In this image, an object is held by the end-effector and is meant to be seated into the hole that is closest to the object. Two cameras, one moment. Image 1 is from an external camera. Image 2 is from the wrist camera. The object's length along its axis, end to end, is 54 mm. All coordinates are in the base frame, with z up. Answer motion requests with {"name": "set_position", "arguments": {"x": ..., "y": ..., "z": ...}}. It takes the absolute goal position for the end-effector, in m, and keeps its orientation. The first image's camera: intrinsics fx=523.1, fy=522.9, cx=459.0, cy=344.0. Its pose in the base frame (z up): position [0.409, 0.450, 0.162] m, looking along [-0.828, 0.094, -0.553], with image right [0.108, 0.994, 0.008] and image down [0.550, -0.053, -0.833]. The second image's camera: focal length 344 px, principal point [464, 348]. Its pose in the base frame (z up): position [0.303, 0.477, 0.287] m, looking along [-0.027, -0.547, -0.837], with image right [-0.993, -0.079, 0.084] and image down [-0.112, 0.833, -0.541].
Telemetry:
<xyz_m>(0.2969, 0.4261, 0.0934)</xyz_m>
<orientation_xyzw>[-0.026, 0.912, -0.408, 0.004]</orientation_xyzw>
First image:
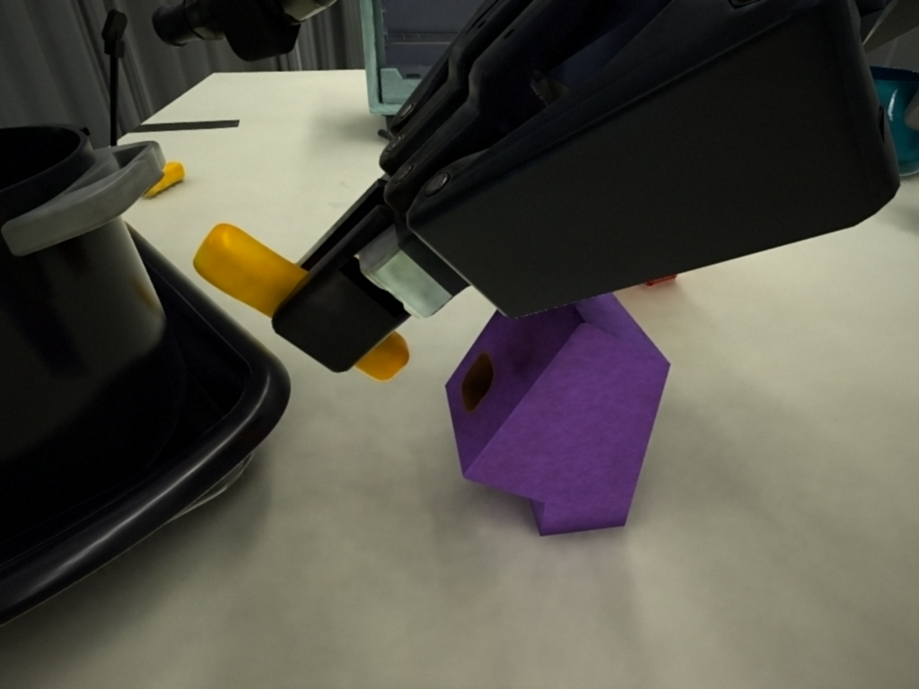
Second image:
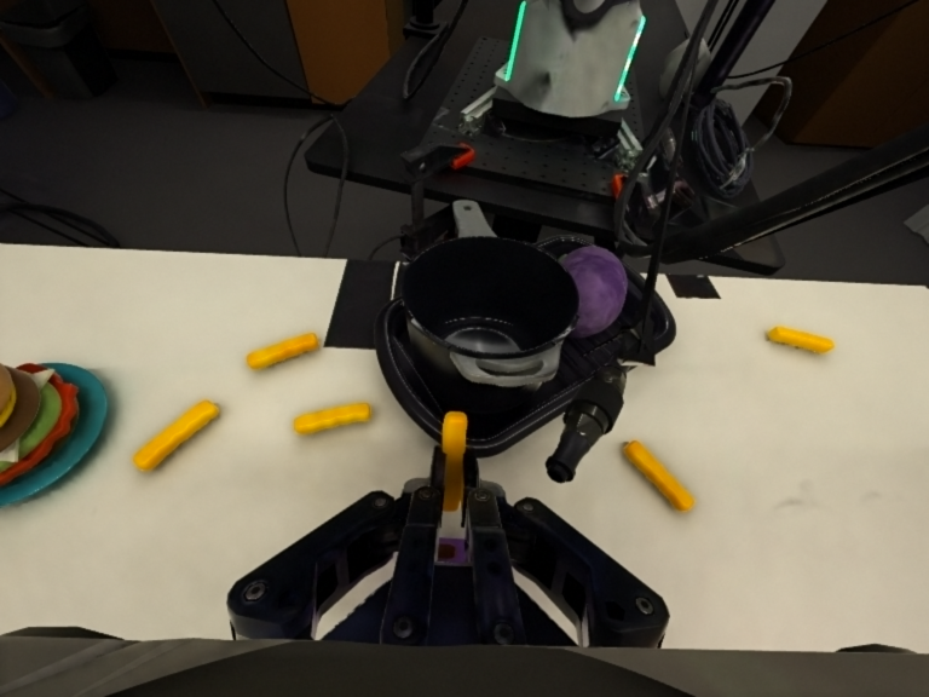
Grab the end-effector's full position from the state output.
(0.2969, 0.4261, 0.0934)
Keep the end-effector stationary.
{"name": "set_position", "arguments": {"x": 0.2969, "y": 0.4261, "z": 0.0934}}
